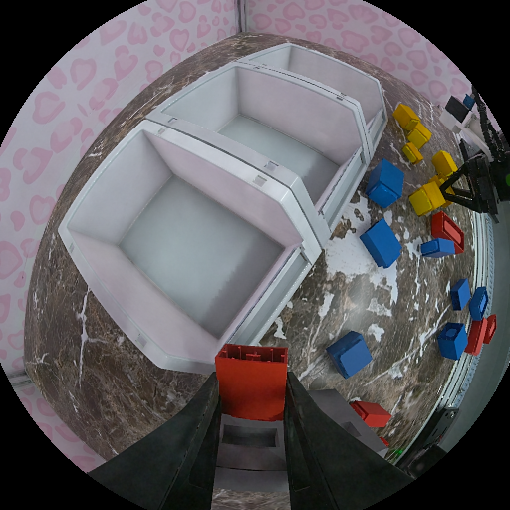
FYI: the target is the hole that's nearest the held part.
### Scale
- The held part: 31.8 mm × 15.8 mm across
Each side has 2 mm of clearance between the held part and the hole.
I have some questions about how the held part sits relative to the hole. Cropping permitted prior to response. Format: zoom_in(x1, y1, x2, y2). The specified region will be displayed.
zoom_in(170, 310, 350, 490)
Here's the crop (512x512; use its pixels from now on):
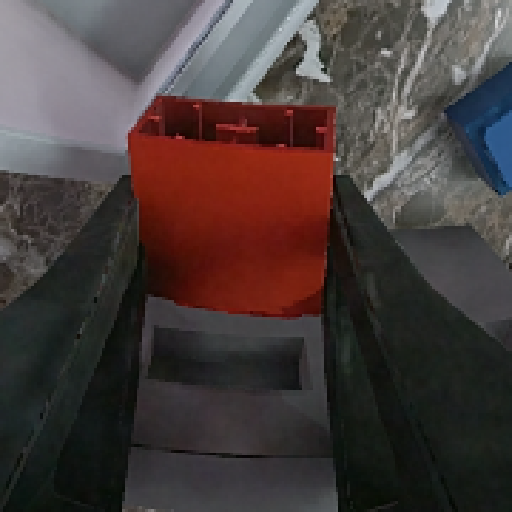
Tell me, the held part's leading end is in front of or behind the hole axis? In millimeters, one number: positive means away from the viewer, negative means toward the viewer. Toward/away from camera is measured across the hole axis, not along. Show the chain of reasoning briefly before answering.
Leading end at [240, 296], hole at [227, 359]
Gap along the axis ≈ 24.8 mm
Pushed straight in, it lands at [228, 375]
Its miss has a component of 15.7 px toward the viewer
Scale that way ≈ 2.78 px/mm
Offset = 15.7 / 2.78 = 5.6 mm
Answer: -5.6
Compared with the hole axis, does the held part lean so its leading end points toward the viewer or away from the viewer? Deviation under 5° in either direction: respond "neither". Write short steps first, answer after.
If it were straight, the held part would be seen about 53° from end-on
It's seen about 42° from end-on
Its rear end leans 53 - 42 = 11° toward the viewer, so its leading end points away from the viewer
Answer: away
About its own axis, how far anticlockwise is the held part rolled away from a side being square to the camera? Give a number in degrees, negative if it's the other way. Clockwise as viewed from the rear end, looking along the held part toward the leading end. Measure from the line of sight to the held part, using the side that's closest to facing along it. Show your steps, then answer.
Across its leading end, its midline runs from [174, 287] to [308, 302]
Square to the camera, that would run from [171, 295] to [308, 293]
So it's rolled about 11° clockwise
Answer: -11
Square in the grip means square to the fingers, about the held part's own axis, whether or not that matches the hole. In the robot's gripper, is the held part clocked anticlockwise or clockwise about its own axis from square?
clockwise
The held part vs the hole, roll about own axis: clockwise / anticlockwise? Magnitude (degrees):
10° clockwise
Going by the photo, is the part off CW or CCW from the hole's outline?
It's off 10° CW.
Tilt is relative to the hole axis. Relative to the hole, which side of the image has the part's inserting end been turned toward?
Right
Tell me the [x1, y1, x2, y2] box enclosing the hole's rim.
[139, 325, 313, 390]
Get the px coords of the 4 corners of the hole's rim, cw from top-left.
[152, 325], [304, 337], [313, 390], [139, 377]
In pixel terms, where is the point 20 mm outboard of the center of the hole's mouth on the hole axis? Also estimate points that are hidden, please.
[236, 298]
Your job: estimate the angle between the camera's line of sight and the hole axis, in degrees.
46
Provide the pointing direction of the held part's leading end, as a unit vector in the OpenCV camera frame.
[0.01, 1.00, 0.00]
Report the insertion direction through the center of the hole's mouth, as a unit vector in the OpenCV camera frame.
[-0.10, 0.98, -0.18]
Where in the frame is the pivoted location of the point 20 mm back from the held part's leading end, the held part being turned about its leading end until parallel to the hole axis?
[250, 216]
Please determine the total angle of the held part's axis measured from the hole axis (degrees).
12
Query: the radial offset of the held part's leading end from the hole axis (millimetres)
5.7
